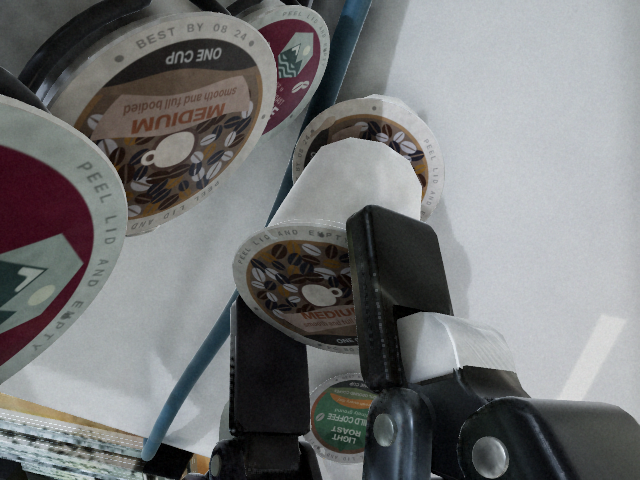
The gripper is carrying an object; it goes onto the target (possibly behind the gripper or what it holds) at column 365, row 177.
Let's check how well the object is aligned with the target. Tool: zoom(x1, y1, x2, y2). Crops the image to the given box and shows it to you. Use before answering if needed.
zoom(240, 0, 560, 320)
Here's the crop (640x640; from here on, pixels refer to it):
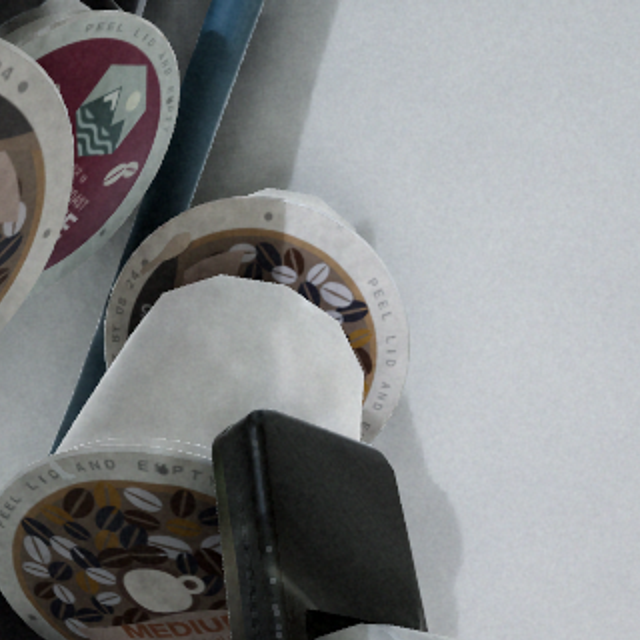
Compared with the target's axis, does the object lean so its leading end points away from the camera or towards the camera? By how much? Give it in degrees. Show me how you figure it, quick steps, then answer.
Leading end at (244, 373)
30 mm back along its center line: (199, 510)
If it were straight, that would be at (217, 455)
The difference has a component of 64.5 px away from the camera
At about 6.6 px/mm, that's 64.5 / 6.6 = 9.8 mm
Its rear end leans asin(9.8 / 30) = 19° that way, so its leading end points towards the camera
Final answer: Towards, 19 degrees
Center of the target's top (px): (251, 354)
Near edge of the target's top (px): (301, 205)
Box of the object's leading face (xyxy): [133, 274, 361, 458]
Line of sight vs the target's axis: 21 degrees
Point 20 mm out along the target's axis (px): (236, 401)
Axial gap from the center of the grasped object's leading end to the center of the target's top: 8.5 mm
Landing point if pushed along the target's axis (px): (250, 355)
